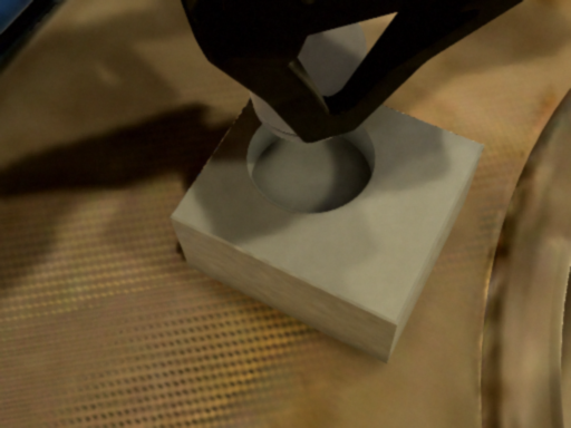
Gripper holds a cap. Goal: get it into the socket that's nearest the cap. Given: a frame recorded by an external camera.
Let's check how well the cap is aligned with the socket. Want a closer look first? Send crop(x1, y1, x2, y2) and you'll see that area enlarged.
crop(190, 0, 530, 340)
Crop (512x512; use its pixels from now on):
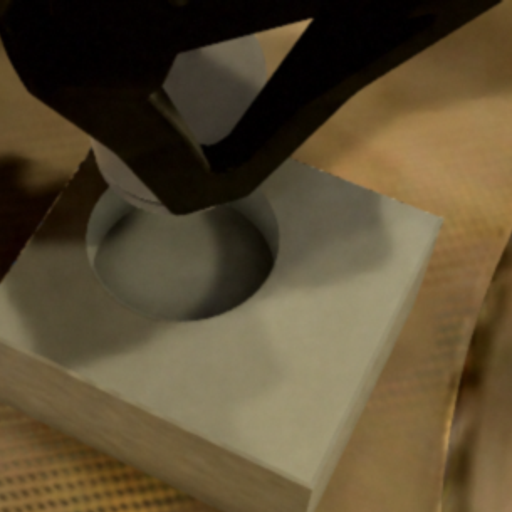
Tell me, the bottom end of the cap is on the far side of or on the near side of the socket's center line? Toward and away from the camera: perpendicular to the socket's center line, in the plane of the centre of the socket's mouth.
far side
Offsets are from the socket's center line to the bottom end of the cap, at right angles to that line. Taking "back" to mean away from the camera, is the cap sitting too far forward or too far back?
too far back
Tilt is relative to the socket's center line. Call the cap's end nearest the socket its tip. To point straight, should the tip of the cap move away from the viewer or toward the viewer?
toward
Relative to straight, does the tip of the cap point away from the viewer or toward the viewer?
away
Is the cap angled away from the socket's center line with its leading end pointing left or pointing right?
right
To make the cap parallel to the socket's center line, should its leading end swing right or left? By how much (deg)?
left, 3°
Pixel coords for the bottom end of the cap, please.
(179, 141)
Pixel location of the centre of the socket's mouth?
(182, 236)
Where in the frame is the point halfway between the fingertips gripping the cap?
(176, 125)
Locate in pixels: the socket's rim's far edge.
(180, 157)
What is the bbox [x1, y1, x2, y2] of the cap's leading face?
[95, 71, 264, 216]
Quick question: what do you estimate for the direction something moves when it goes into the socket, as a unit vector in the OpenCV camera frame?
[0.04, 0.47, 0.88]
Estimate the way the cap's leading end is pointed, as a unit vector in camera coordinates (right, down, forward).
[0.09, 0.40, 0.91]
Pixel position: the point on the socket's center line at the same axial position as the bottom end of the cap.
(181, 203)
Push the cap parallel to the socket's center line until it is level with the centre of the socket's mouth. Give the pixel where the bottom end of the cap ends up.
(180, 175)
